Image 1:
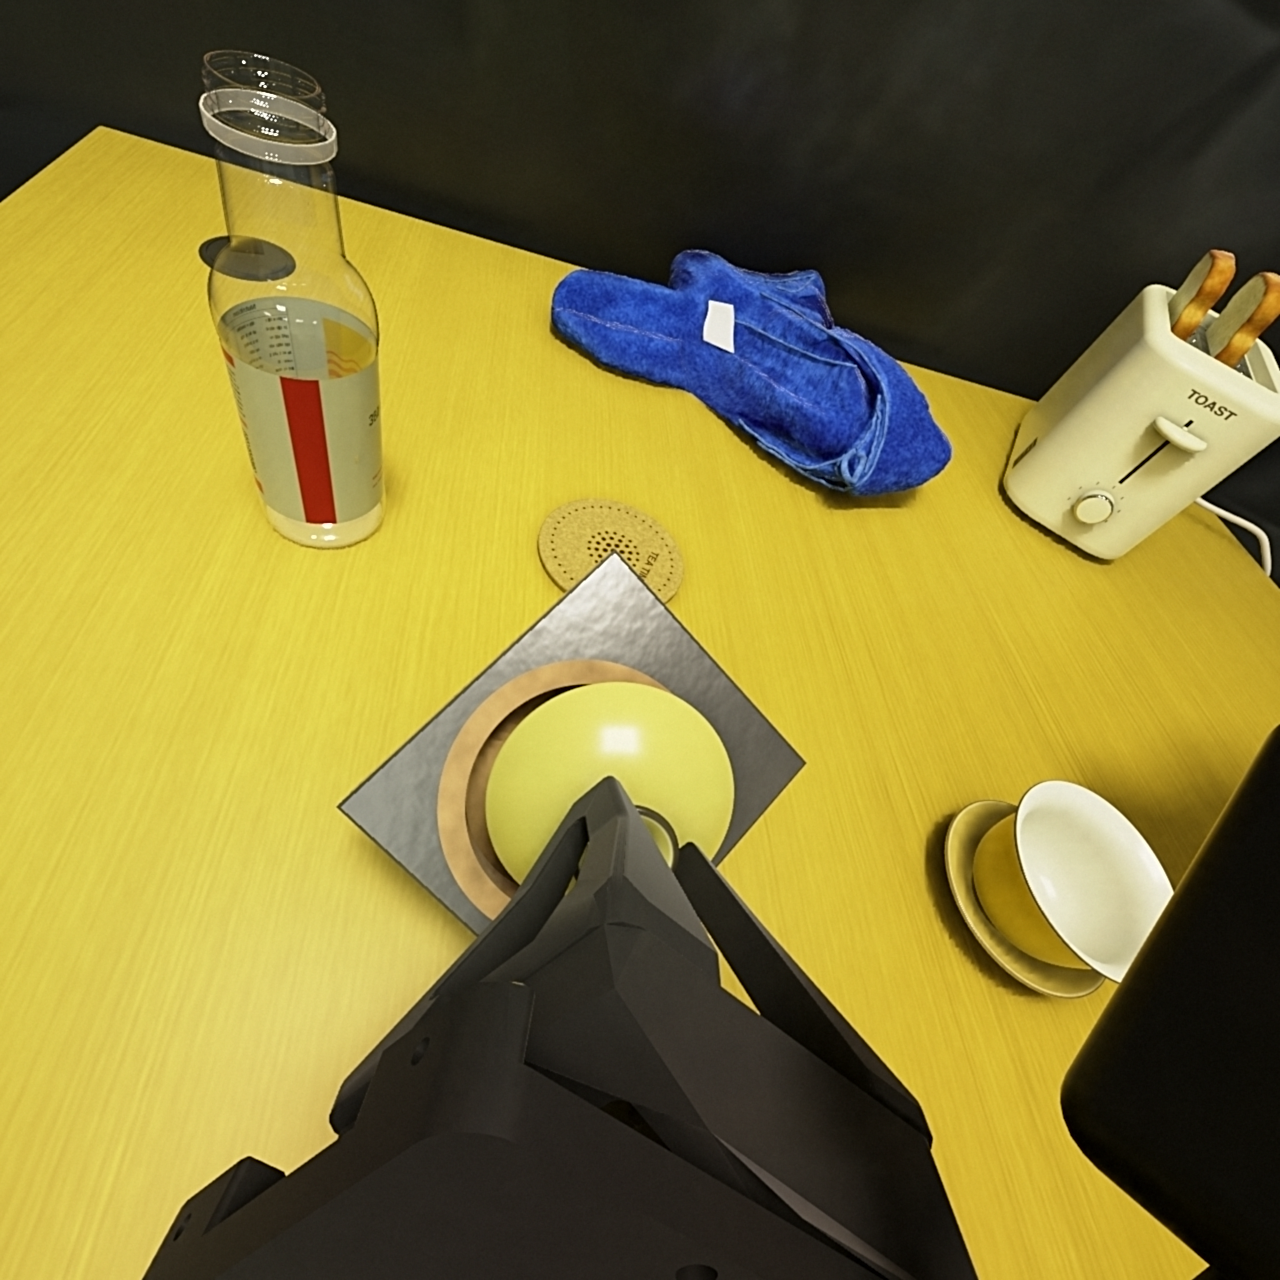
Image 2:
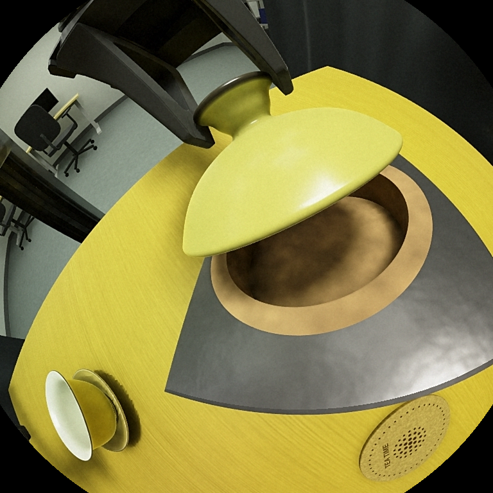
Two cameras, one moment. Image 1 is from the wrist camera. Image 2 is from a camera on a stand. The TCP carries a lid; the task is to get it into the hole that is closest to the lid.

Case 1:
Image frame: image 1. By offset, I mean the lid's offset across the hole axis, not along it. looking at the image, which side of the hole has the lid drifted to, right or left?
right
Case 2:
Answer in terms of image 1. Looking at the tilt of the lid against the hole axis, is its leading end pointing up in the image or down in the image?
Up
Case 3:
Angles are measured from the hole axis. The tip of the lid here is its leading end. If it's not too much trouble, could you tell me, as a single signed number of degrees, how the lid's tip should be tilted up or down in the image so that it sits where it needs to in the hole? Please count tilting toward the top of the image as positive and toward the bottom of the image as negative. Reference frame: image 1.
-14°
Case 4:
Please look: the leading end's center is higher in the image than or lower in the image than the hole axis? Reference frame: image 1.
Higher
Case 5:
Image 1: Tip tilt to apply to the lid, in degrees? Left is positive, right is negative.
+7°
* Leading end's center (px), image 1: [612, 801]
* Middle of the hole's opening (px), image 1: [584, 799]
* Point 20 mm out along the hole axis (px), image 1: [596, 812]
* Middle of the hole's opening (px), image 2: [308, 216]
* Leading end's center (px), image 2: [285, 181]
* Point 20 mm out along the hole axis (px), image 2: [288, 174]
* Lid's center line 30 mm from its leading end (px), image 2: [236, 103]
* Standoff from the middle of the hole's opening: 20.4 mm
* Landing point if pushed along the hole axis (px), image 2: [307, 226]
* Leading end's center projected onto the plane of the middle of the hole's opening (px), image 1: [598, 788]
